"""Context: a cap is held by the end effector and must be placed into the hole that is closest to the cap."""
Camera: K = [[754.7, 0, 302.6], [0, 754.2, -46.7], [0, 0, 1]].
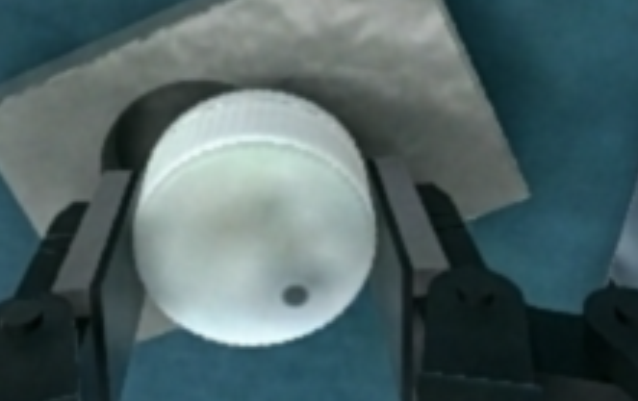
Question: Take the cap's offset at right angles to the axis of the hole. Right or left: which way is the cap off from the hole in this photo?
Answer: It's off to the right.
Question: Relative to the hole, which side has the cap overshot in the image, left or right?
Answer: Right
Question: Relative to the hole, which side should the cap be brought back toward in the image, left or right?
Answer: Left
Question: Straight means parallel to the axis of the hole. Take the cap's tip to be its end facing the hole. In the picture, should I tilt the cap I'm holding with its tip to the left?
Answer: No
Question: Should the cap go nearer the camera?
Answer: No
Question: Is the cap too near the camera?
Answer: Yes
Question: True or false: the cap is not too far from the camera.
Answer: True
